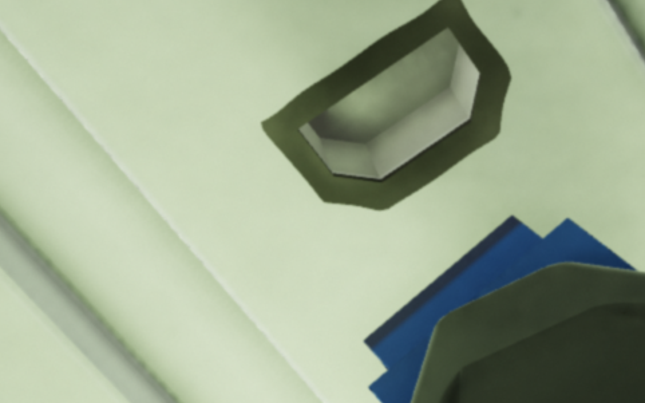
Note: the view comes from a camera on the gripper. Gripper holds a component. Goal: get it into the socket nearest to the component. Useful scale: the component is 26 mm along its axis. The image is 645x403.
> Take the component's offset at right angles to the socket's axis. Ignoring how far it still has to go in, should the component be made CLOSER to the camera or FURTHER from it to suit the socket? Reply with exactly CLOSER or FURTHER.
CLOSER
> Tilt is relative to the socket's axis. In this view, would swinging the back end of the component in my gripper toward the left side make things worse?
No
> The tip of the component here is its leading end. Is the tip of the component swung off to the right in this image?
No.
